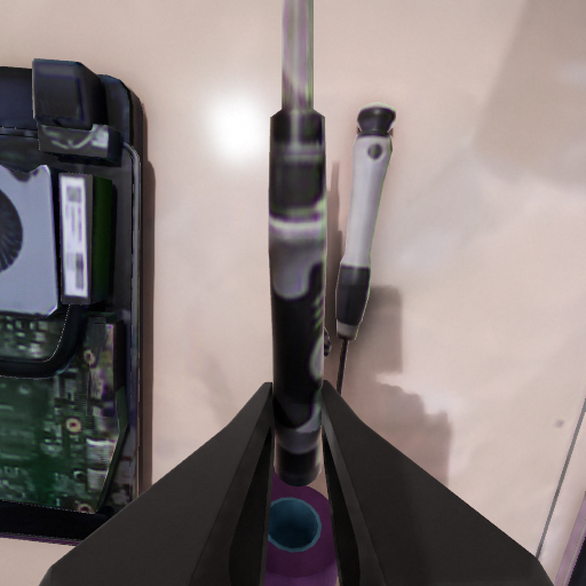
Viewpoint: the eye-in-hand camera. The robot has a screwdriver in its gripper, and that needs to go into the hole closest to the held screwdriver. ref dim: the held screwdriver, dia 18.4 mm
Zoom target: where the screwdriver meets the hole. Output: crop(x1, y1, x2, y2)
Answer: crop(120, 236, 470, 586)
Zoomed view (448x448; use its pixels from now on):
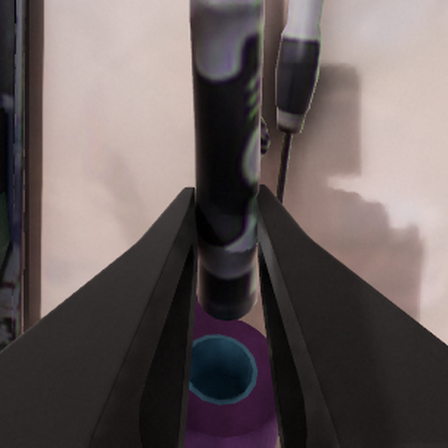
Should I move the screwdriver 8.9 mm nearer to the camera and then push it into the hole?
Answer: Not yet. Swing the screwdriver's rear end 5° to the right and 17° further from the camera, pivoting on its leading end. Then make that move, and guide it straight in.
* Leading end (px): (227, 293)
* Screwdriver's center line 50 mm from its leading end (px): (226, 162)
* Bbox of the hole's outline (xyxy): [185, 338, 252, 399]
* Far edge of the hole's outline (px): (223, 338)
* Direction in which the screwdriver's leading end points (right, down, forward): [0.01, 0.89, 0.45]
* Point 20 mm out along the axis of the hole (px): (227, 306)
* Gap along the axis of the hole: 16.9 mm
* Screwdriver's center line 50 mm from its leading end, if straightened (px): (248, 137)
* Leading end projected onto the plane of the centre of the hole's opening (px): (221, 340)
